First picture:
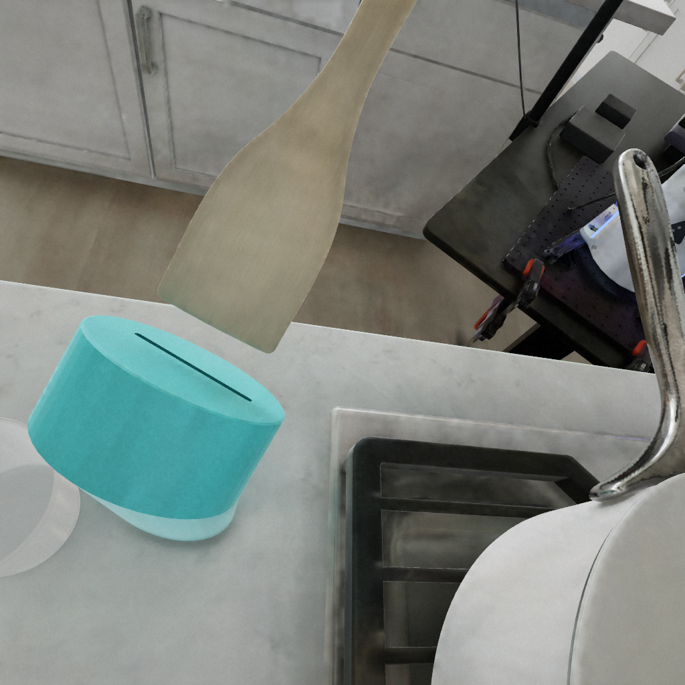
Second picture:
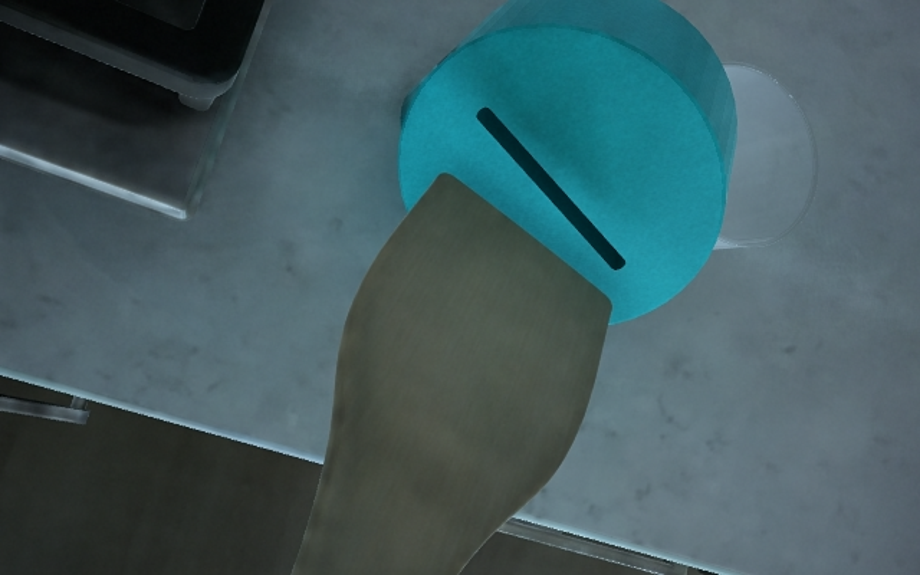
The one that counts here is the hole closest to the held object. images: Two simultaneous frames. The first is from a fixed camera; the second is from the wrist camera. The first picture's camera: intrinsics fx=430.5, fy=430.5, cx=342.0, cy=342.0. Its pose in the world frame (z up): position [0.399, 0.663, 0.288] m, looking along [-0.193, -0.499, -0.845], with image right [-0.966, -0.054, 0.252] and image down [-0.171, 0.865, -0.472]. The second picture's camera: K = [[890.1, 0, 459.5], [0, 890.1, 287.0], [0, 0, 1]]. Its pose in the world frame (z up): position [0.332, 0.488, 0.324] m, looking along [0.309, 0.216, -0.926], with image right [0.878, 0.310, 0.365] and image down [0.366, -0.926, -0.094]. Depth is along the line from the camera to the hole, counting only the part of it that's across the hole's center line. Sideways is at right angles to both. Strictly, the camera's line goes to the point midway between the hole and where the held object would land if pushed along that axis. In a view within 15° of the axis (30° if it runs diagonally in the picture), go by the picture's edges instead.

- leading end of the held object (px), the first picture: (213, 327)
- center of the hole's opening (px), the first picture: (193, 366)
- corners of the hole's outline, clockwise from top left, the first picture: (132, 332), (138, 332), (253, 400), (250, 402)
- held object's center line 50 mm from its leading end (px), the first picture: (264, 232)
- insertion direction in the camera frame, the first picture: [-0.50, 0.87, 0.04]
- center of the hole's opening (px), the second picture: (552, 190)
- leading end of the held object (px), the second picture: (529, 236)
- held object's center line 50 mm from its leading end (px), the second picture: (477, 343)
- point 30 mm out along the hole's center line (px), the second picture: (525, 241)
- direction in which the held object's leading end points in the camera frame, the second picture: [0.30, -0.54, 0.79]
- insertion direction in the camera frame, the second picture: [0.31, -0.53, 0.79]
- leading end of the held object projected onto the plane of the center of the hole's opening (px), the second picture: (546, 204)
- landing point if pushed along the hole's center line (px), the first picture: (193, 363)
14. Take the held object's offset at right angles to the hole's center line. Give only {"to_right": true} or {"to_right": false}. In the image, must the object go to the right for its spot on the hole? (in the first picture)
{"to_right": true}
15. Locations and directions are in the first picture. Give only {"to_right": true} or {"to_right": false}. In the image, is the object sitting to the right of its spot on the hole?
{"to_right": false}
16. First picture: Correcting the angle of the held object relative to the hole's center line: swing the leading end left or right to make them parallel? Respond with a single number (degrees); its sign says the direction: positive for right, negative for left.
-1
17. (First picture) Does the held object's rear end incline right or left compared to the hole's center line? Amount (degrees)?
left, 1°
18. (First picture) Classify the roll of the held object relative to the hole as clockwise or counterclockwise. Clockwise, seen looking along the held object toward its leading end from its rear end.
counterclockwise
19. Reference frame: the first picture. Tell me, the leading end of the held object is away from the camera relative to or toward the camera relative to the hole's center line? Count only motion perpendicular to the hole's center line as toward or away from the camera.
away
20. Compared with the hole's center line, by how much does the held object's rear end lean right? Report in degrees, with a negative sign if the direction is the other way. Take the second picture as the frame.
1
